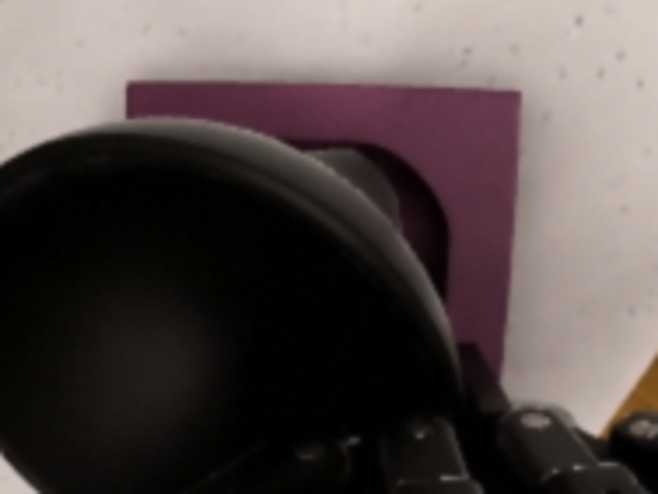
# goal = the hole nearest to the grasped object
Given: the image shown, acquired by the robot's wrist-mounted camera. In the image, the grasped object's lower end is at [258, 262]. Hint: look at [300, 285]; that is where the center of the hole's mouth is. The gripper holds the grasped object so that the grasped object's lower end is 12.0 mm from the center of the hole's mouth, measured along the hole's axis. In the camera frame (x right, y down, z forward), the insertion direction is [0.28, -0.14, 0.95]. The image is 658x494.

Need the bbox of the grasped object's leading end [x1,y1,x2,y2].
[126, 123, 401, 388]
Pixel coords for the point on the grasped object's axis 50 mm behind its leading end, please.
[190, 374]
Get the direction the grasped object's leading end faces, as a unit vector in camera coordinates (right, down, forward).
[0.25, -0.43, 0.87]
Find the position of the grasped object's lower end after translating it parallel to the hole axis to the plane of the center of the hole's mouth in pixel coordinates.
[273, 253]
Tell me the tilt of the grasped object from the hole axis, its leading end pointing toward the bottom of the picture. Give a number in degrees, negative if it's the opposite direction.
-18
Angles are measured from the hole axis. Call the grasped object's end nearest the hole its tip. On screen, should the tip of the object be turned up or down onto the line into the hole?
down
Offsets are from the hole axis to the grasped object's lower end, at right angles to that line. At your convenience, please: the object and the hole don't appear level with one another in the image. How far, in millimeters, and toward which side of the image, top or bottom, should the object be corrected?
Toward the bottom, 8.9 mm
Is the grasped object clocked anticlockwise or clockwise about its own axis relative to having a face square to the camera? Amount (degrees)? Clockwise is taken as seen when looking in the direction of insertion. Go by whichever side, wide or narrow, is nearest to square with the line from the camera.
anticlockwise, 27 degrees
